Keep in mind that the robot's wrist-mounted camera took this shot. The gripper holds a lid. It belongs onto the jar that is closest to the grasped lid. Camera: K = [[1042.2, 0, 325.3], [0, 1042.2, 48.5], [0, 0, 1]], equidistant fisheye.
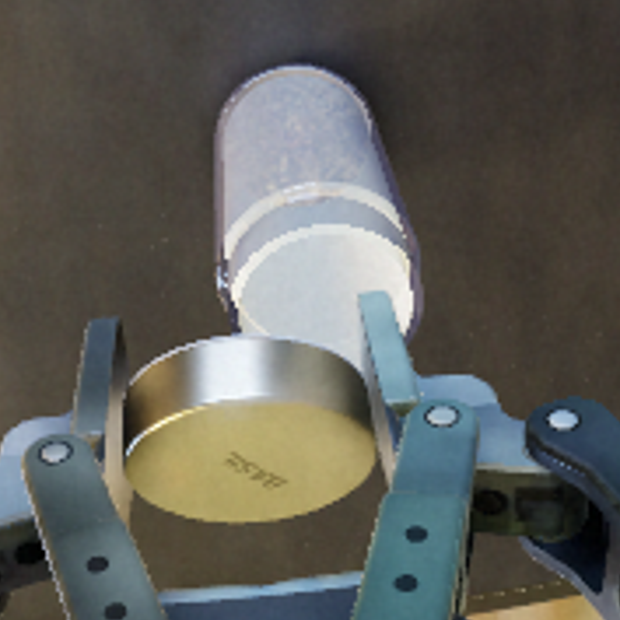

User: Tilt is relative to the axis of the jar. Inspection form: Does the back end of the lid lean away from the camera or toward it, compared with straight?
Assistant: The back end leans 19° away from the camera.
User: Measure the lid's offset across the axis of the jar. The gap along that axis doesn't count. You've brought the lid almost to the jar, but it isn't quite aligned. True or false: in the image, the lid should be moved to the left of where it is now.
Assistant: False
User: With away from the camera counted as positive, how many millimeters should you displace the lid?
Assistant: -3.1 mm
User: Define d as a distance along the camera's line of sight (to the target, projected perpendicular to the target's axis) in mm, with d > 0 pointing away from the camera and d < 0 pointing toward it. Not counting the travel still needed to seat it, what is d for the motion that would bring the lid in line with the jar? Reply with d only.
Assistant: -3.1
